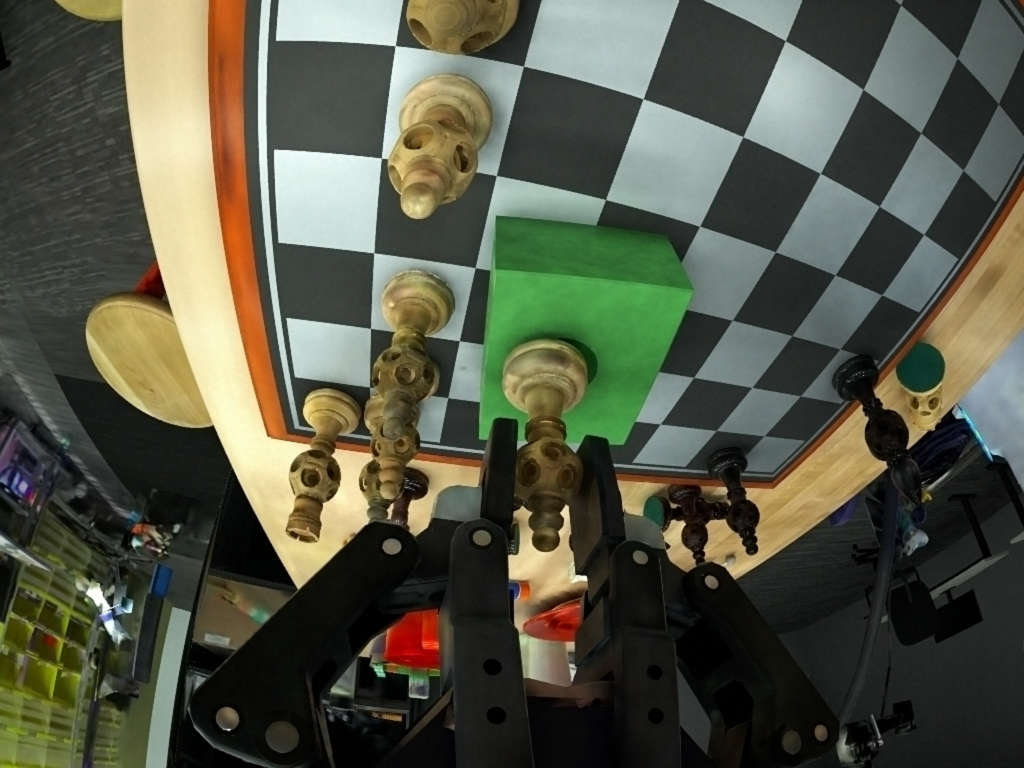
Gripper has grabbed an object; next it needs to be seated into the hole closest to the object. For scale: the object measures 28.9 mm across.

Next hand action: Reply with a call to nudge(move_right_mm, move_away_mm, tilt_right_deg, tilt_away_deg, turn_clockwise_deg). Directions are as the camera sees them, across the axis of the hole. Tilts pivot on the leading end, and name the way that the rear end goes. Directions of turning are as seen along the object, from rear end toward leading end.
nudge(3.2, 6.3, 3, 3, 0)
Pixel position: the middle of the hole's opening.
(554, 370)
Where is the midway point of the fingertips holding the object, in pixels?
(543, 451)
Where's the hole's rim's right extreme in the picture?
(598, 365)
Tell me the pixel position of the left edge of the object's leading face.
(503, 371)
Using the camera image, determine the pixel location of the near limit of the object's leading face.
(541, 336)
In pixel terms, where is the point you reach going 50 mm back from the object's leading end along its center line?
(547, 493)
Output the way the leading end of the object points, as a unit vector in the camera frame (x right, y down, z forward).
[0.03, -0.71, 0.70]
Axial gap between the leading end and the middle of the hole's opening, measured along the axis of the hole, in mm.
4.6 mm
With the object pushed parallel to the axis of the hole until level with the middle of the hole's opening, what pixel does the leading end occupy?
(544, 358)
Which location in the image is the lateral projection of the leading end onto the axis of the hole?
(555, 379)
